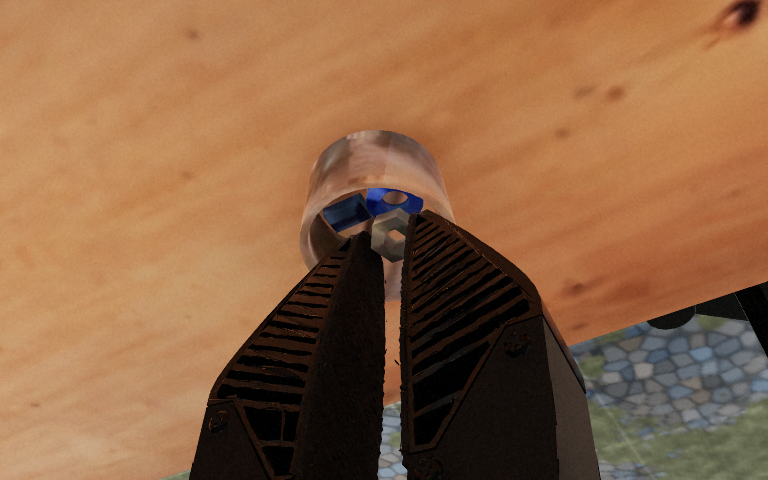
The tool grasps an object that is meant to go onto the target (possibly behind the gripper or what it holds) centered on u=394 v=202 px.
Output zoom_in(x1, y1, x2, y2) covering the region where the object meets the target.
zoom_in(310, 100, 510, 300)
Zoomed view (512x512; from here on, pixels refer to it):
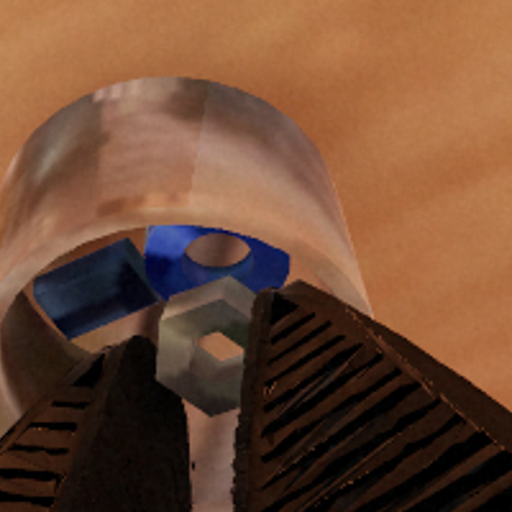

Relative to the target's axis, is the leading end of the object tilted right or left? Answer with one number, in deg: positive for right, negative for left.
+8.8

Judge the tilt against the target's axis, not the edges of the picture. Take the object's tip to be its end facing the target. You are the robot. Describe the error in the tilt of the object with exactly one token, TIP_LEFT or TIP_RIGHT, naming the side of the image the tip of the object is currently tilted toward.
TIP_RIGHT

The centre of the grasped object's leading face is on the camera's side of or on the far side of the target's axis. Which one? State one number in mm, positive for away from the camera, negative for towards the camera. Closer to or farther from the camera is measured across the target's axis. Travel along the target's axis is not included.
-6.4

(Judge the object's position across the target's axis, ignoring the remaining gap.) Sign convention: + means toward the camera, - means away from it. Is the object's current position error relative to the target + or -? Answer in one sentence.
The error is +.

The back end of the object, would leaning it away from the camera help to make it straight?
Yes
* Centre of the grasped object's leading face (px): (223, 334)
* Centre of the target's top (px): (217, 262)
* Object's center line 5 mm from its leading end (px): (215, 359)
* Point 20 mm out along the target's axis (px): (215, 389)
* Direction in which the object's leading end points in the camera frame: [0.17, -0.48, 0.86]
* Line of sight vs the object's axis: 29.3°
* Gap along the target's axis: 18.9 mm
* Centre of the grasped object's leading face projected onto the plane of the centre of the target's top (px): (224, 216)
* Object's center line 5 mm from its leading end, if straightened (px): (223, 369)
